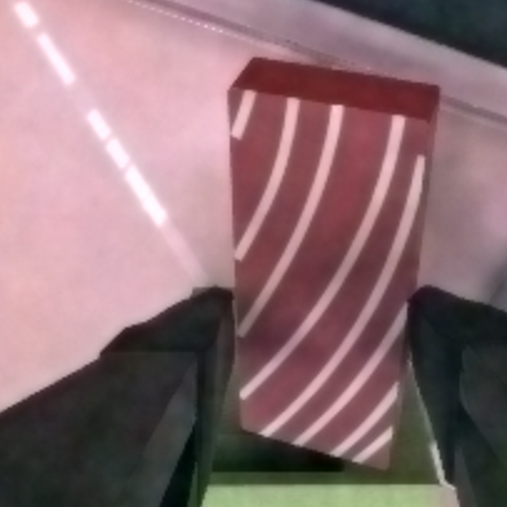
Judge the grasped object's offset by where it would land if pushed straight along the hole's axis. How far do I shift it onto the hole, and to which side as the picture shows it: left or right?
10 mm to the left

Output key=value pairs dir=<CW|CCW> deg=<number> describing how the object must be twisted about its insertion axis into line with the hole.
dir=CCW deg=17

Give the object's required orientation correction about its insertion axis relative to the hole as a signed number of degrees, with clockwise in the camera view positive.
-17°

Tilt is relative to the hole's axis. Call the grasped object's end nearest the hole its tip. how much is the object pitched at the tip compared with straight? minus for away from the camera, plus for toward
-17°

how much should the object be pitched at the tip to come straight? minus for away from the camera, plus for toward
+17°

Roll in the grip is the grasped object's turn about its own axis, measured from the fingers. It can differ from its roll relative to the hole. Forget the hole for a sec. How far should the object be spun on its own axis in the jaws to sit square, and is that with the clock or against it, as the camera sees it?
18 degrees against the clock

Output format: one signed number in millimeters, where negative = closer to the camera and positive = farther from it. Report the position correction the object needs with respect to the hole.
-2

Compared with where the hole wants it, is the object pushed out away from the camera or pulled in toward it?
Pushed out
